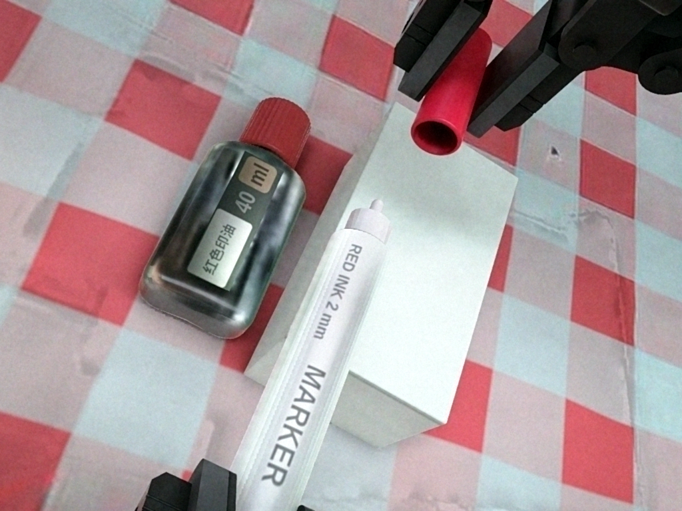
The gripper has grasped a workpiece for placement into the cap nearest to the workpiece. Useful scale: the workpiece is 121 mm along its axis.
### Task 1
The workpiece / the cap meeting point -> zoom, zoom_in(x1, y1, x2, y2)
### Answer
zoom_in(260, 30, 600, 370)
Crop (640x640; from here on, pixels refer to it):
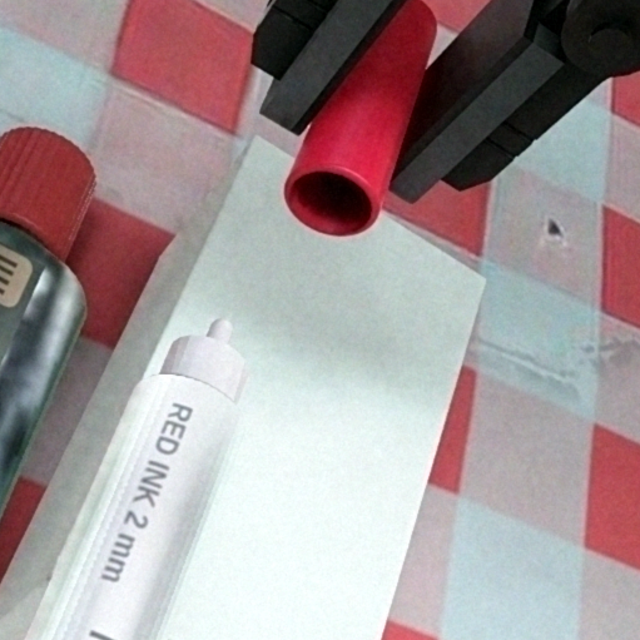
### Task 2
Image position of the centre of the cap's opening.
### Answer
(330, 203)
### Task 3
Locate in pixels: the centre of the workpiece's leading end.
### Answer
(225, 321)
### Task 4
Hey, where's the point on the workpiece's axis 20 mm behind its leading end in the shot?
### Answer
(175, 445)
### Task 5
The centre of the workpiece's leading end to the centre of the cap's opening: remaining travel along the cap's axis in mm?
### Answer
27.1 mm
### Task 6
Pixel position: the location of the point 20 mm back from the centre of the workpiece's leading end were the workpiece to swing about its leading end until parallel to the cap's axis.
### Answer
(174, 444)
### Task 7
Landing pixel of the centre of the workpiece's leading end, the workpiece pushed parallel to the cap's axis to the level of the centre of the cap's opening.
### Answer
(285, 176)
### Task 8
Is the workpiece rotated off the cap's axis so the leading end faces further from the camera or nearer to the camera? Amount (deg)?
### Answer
nearer, 1 deg
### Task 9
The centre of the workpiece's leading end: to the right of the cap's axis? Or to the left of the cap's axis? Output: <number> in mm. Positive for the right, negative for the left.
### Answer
-7.3
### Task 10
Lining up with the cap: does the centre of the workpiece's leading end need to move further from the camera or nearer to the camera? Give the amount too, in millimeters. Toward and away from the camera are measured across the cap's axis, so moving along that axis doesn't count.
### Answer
further, 1.9 mm
